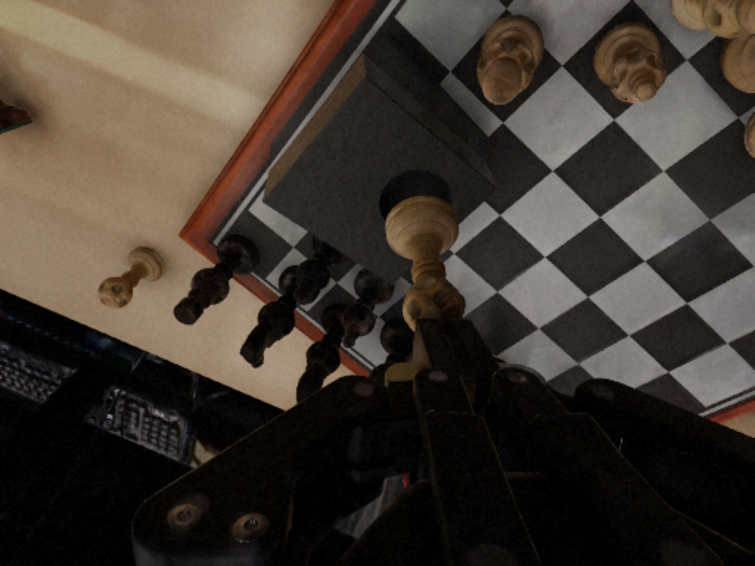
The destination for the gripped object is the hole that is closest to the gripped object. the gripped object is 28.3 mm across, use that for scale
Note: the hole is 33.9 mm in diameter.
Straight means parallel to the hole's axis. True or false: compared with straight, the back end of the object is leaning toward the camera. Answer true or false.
false

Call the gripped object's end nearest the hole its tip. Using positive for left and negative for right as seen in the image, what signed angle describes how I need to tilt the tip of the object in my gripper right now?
3°

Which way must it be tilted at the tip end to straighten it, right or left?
left

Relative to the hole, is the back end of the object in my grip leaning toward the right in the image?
No

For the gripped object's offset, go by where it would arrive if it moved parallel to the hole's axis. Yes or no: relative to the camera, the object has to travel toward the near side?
No

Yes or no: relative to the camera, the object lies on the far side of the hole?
No
